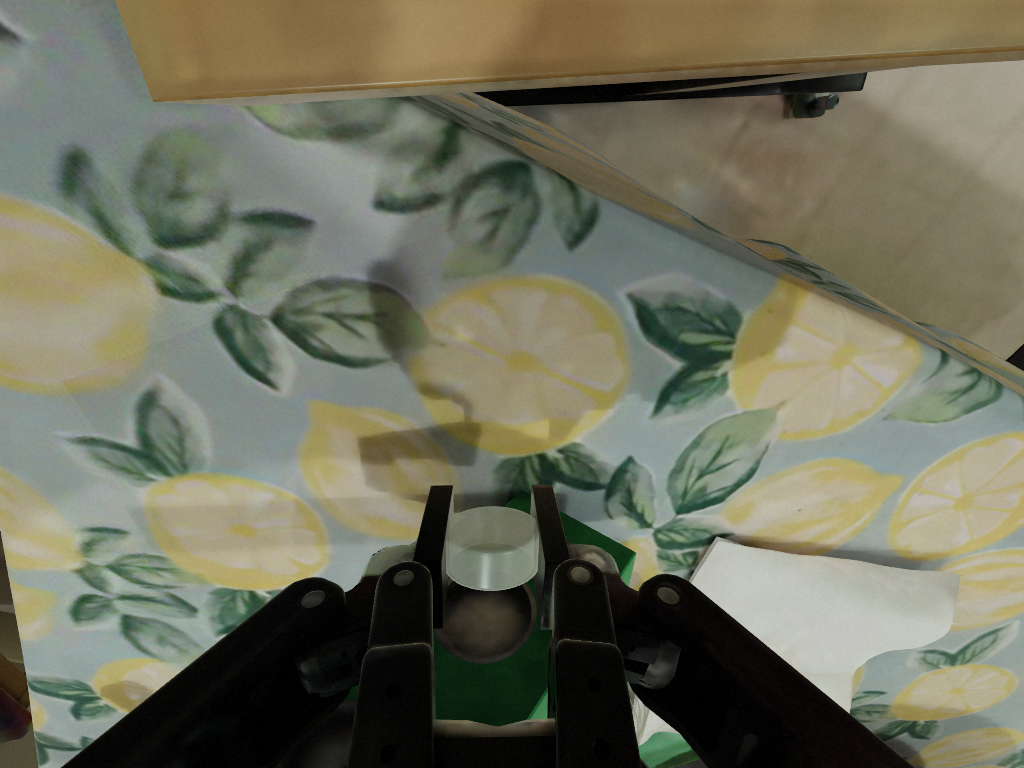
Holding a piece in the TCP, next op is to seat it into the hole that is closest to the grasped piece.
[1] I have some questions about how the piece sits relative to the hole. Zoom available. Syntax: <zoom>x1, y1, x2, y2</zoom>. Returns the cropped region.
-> <zoom>350, 450, 630, 730</zoom>
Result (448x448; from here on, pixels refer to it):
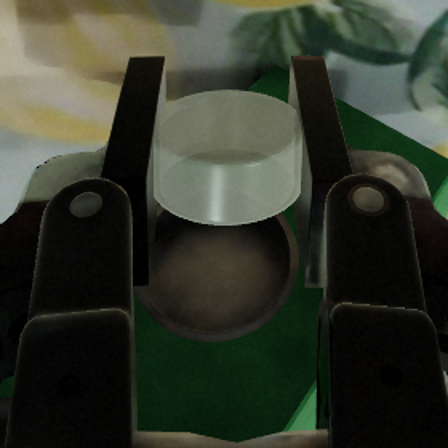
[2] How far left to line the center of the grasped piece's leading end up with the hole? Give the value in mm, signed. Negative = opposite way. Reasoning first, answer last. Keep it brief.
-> Leading end at (227, 182), hole at (215, 254)
Gap along the axis ≈ 27.6 mm
Pushed straight in, it lands at (227, 273)
Its miss has a component of 12.6 px right
Scale that way ≈ 4.94 px/mm
Offset = 12.6 / 4.94 = 2.6 mm
Answer: +2.6
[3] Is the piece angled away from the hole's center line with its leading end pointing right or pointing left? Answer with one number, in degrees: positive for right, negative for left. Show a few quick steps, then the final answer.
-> Leading end at (227, 182)
10 mm back along its center line: (227, 130)
If it were straight, that would be at (226, 144)
The difference has a component of 0.9 px right
At about 5.67 px/mm, that's 0.9 / 5.67 = 0.2 mm
Its tail end leans asin(0.2 / 10) = 1° that way, so its leading end points left
Answer: -1
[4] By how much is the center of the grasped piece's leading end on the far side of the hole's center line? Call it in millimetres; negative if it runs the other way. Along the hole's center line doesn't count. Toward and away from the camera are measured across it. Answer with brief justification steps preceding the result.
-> Leading end at (227, 182), hole at (215, 254)
Gap along the axis ≈ 27.6 mm
Pushed straight in, it lands at (227, 273)
Its miss has a component of 19.3 px towards the camera
Scale that way ≈ 4.67 px/mm
Offset = 19.3 / 4.67 = 4.1 mm
Answer: -4.1
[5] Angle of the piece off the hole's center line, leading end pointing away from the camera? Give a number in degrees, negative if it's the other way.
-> -22
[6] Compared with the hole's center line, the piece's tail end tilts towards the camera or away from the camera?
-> Away
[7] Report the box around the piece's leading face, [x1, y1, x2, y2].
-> [149, 144, 304, 229]
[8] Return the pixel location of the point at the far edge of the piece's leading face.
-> (225, 144)
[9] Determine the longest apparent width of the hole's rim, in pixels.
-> 152 px
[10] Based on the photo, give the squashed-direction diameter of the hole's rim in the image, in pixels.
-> 141 px
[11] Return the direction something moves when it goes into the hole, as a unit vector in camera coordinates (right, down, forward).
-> [-0.02, 0.86, 0.50]
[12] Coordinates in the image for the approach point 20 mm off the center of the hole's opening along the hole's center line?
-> (213, 190)
